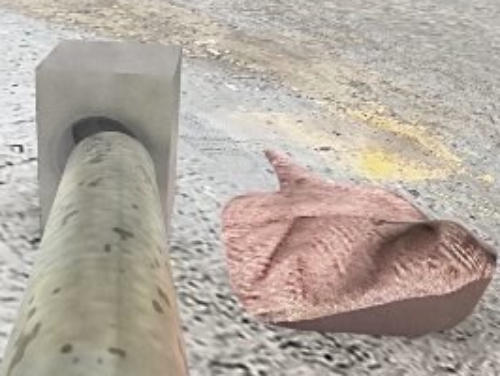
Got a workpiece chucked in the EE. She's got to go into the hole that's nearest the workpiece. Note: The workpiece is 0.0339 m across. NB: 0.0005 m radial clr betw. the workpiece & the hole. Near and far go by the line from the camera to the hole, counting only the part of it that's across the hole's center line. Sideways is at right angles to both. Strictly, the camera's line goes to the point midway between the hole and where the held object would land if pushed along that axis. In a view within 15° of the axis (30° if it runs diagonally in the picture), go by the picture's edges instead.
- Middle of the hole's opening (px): (99, 158)
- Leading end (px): (109, 175)
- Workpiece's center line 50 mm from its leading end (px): (107, 212)
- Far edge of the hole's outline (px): (84, 194)
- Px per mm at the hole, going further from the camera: 2.3
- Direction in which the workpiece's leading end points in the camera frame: [0.02, -0.34, 0.94]
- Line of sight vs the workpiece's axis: 14 degrees
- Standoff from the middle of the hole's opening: 11.1 mm
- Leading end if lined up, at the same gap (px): (94, 169)
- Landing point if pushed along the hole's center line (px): (114, 163)

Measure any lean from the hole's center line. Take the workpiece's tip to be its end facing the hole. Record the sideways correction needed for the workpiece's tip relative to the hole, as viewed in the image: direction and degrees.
Right, 4°

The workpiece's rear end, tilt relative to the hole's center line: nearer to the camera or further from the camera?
Nearer
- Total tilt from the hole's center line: 13 degrees
